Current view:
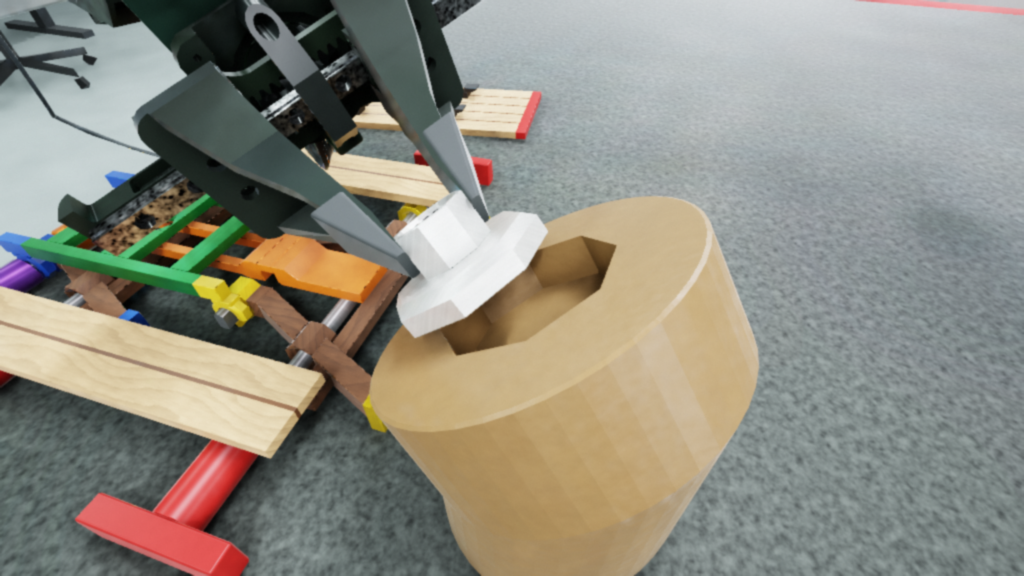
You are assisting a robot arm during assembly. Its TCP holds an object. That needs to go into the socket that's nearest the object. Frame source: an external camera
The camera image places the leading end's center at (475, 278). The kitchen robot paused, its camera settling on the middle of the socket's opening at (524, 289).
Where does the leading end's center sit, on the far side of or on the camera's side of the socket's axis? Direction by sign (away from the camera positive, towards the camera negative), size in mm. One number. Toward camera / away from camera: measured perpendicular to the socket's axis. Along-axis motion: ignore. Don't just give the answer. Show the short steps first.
Leading end at (475, 278), socket at (524, 289)
Gap along the axis ≈ 6.8 mm
Pushed straight in, it lands at (487, 297)
Its miss has a component of 12.2 px away from the camera
Scale that way ≈ 1.28 px/mm
Offset = 12.2 / 1.28 = 9.5 mm
Answer: 9.5
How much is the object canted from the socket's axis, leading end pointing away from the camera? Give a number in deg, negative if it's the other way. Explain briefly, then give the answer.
If it were straight, the object would be seen about 72° from end-on
It's seen about 75° from end-on
Its rear end leans 75 - 72 = 3° away from the camera, so its leading end points towards the camera
Answer: -3
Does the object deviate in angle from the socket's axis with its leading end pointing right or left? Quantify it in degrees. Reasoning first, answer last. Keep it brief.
Leading end at (475, 278)
20 mm back along its center line: (432, 223)
If it were straight, that would be at (439, 219)
The difference has a component of 7.3 px left
At about 3.66 px/mm, that's 7.3 / 3.66 = 2.0 mm
Its rear end leans asin(2.0 / 20) = 6° that way, so its leading end points right
Answer: Right, 6°
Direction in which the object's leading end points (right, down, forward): [0.57, 0.76, 0.31]
